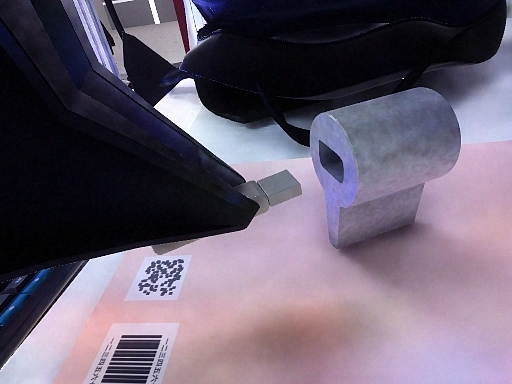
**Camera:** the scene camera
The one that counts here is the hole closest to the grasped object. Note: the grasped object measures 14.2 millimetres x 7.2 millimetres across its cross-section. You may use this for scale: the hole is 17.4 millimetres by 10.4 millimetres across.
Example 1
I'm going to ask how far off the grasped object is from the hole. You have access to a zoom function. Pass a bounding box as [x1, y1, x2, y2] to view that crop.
[210, 100, 360, 250]
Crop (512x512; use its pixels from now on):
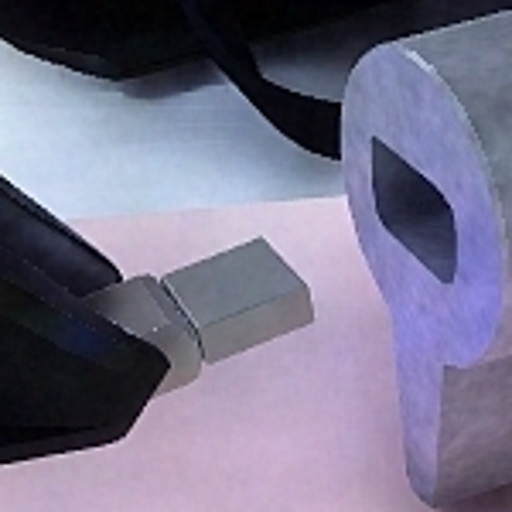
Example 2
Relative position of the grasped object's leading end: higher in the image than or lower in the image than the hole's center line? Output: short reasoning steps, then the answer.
Leading end at (289, 277), hole at (411, 211)
Gap along the axis ≈ 13.4 mm
Pushed straight in, it lands at (407, 241)
Its miss has a component of 27.7 px toward the bottom of the picture
Scale that way ≈ 9.7 px/mm
Offset = 27.7 / 9.7 = 2.9 mm
So: lower
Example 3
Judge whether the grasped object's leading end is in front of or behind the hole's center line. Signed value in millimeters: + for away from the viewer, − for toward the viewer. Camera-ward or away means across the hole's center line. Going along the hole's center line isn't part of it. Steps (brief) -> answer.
Leading end at (289, 277), hole at (411, 211)
Gap along the axis ≈ 13.4 mm
Pushed straight in, it lands at (407, 241)
Its miss has a component of 12.4 px away from the viewer
Scale that way ≈ 4.0 px/mm
Offset = 12.4 / 4.0 = 3.1 mm
So: 3.1
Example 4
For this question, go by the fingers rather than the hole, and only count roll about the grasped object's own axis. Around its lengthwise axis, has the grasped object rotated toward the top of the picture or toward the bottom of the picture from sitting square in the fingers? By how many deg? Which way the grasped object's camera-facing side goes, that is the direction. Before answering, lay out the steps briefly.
Across its leading end, its midline runs from (285, 258) to (292, 295)
Square in the fingers, that would run from (285, 258) to (293, 295)
So it's rolled about 1° toward the bottom of the picture
So: down, 1 degree
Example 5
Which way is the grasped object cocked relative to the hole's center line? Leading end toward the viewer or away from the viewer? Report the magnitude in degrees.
toward, 2 degrees
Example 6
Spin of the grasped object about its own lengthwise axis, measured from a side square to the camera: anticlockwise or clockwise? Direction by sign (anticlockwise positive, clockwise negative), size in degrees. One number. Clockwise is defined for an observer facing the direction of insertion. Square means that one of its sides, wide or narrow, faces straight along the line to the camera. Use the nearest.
-34
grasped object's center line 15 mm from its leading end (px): (154, 331)
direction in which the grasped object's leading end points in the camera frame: [0.92, -0.37, 0.14]
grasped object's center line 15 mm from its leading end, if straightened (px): (150, 319)
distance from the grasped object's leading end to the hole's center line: 4.2 mm
